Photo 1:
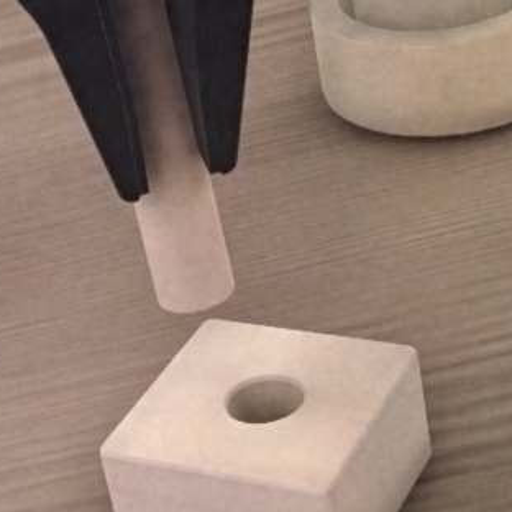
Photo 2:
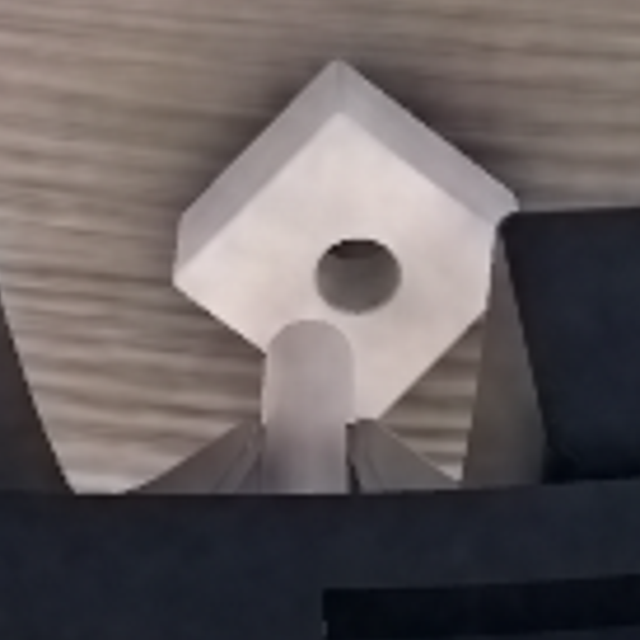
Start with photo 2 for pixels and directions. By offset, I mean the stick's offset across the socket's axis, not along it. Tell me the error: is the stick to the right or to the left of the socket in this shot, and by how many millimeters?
To the left, 5.5 millimeters
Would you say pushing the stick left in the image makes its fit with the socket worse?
Yes
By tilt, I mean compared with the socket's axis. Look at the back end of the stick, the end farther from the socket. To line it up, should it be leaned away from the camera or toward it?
Away
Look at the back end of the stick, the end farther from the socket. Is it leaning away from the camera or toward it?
Toward it
